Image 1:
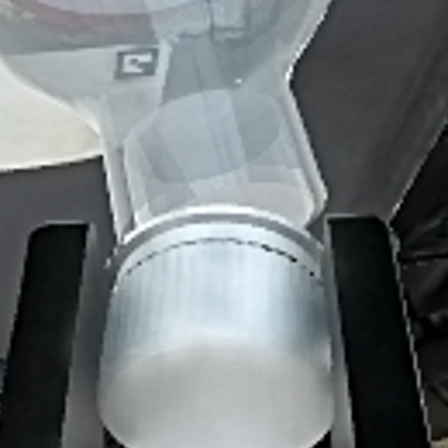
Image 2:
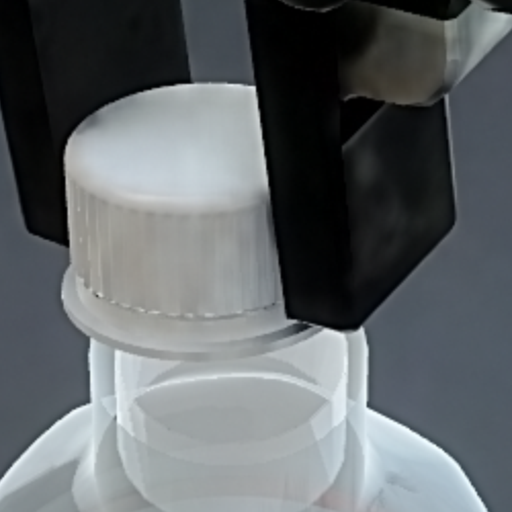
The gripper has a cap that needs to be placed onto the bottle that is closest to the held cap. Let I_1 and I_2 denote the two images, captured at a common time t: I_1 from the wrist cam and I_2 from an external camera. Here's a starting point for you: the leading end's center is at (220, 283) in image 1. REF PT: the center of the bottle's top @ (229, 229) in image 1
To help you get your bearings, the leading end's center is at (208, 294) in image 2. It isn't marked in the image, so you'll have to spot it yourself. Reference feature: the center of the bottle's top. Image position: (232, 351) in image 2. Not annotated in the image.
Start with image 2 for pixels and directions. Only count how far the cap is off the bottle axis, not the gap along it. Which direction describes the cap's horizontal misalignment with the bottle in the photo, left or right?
Left
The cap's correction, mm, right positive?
2.2 mm
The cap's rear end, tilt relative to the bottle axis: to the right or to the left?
left
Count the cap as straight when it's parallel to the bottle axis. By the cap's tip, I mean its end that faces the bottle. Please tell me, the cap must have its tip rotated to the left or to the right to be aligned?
To the left.
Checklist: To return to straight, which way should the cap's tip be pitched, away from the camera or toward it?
The tip should be pitched 22.2° away from the camera.
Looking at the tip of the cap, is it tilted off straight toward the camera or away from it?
Toward
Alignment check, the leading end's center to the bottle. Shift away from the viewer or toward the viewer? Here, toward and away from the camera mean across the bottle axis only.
toward
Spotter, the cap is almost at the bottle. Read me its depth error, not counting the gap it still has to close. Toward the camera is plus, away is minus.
-1.7 mm
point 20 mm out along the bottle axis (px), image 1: (274, 393)
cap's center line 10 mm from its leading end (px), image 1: (219, 357)
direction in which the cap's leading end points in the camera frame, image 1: [-0.01, -0.57, 0.82]
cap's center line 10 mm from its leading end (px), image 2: (203, 200)
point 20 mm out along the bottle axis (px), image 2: (232, 215)
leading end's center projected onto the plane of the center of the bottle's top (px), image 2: (208, 338)
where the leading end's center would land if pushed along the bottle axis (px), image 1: (207, 234)
